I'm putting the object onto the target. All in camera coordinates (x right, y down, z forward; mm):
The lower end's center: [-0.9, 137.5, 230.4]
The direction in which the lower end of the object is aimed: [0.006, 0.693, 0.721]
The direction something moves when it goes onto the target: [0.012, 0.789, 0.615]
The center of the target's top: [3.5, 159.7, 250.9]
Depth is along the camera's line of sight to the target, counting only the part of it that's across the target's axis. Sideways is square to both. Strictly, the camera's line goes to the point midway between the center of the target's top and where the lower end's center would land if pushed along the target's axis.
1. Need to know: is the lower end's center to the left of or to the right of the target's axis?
Left

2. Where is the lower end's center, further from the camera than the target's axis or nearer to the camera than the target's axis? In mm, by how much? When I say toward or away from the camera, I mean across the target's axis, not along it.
Nearer, 2.4 mm

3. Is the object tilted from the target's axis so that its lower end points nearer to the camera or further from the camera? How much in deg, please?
Further, 8 degrees
